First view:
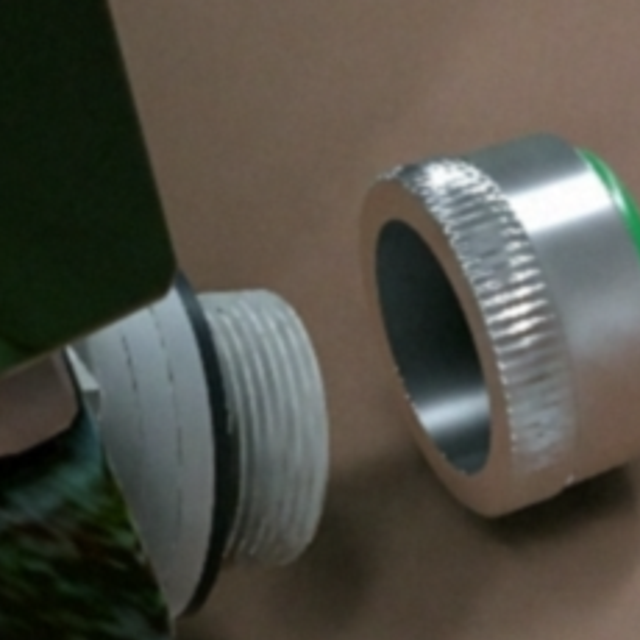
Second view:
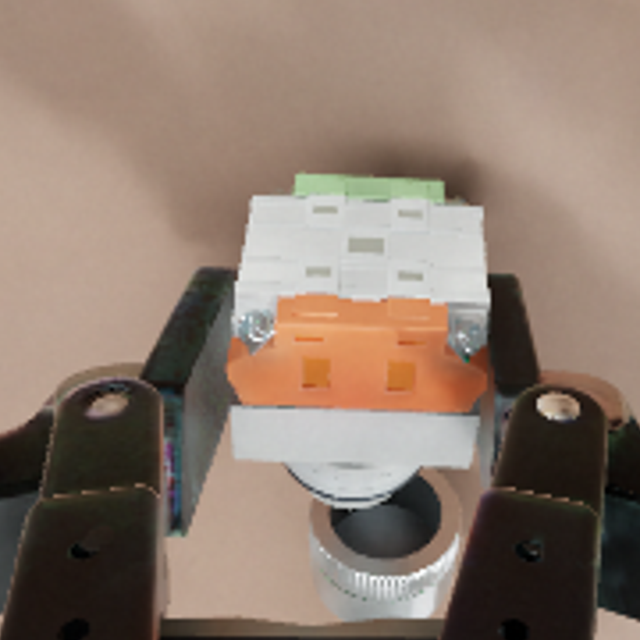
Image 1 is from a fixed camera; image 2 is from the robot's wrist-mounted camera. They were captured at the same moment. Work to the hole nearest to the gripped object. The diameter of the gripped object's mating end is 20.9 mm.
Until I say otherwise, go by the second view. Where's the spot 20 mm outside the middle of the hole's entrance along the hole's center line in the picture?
(390,426)

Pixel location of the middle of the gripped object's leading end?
(352,452)

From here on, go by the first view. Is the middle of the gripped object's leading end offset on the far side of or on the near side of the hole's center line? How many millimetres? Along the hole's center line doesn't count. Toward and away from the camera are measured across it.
Near side, 6.7 mm

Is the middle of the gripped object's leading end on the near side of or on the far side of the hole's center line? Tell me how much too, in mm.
Near side, 6.7 mm

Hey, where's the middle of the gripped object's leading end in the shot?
(275,426)

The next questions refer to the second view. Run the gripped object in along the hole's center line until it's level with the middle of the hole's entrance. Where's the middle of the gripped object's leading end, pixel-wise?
(349,518)

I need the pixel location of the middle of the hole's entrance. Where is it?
(385,509)

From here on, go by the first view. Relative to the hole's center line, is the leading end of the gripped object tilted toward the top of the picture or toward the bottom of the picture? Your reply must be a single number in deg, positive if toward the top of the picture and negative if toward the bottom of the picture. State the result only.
-12.9

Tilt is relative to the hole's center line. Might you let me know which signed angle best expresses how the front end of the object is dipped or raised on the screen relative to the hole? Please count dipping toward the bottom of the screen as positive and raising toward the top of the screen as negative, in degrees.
+12.9°

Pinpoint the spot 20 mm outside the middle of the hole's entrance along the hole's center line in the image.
(196,427)

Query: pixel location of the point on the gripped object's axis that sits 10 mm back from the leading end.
(149,438)

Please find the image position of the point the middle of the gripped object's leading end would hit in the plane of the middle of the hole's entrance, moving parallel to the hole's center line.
(464,362)

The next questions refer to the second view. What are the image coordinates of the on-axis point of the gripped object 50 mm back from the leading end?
(364,267)

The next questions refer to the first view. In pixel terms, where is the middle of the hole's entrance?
(432,347)

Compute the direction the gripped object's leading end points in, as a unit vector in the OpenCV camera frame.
[0.86, -0.05, 0.51]

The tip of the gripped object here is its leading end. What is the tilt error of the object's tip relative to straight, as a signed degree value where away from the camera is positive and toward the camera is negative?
+7.7°
